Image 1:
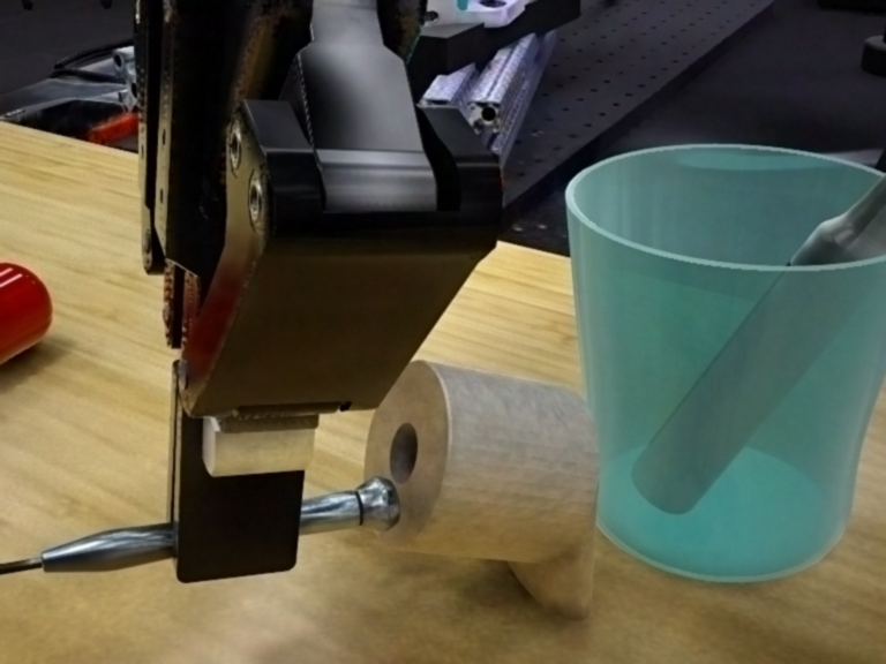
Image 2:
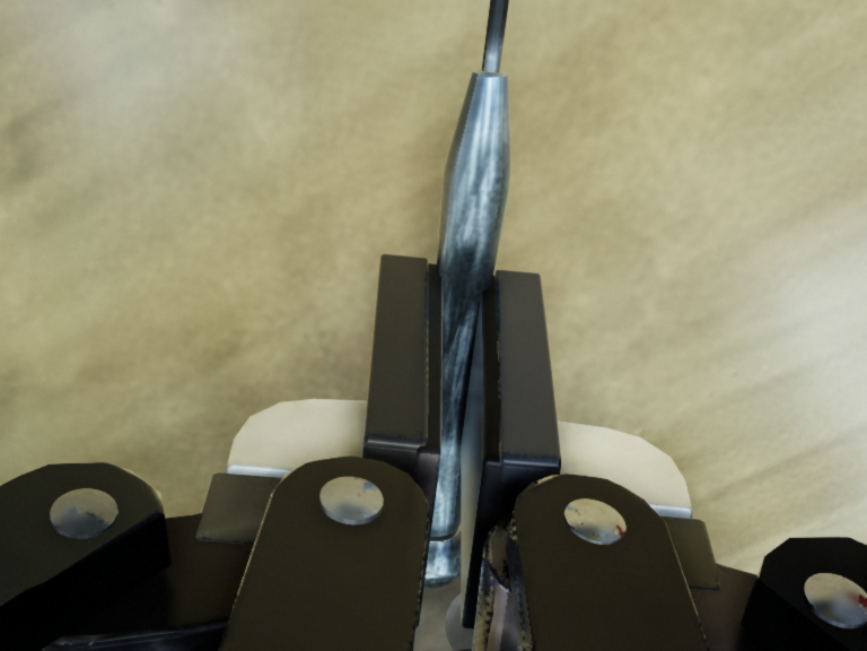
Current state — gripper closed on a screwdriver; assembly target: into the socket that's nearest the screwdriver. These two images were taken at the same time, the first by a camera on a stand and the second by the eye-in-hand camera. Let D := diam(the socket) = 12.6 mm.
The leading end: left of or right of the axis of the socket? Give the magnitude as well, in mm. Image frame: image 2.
10 mm left
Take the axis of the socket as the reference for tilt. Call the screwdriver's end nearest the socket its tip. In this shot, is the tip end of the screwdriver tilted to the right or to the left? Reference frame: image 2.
It's tilted to the right.
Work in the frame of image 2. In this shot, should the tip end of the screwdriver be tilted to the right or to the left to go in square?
It should be tilted to the left.
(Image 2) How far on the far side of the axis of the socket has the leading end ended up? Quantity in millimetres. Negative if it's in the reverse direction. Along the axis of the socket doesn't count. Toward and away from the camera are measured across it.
4
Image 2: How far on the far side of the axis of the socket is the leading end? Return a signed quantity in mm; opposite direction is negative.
4
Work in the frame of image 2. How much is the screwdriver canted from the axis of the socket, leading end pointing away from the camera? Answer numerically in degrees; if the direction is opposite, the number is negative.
-17.7
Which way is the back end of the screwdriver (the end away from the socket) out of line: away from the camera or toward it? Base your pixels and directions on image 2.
Away from the camera
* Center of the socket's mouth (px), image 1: [403, 453]
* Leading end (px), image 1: [394, 501]
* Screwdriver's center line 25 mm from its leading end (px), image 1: [269, 523]
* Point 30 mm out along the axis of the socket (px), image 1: [263, 434]
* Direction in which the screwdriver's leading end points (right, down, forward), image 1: [0.94, -0.11, 0.33]
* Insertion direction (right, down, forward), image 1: [0.88, 0.17, 0.45]
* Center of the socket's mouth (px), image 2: [492, 627]
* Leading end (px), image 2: [426, 568]
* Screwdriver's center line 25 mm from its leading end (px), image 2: [447, 407]
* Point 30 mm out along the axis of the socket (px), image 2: [531, 490]
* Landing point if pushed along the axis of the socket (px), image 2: [424, 580]
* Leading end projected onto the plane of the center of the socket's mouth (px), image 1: [408, 503]
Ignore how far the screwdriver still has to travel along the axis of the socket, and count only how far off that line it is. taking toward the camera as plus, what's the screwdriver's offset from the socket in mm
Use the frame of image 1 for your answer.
+5 mm
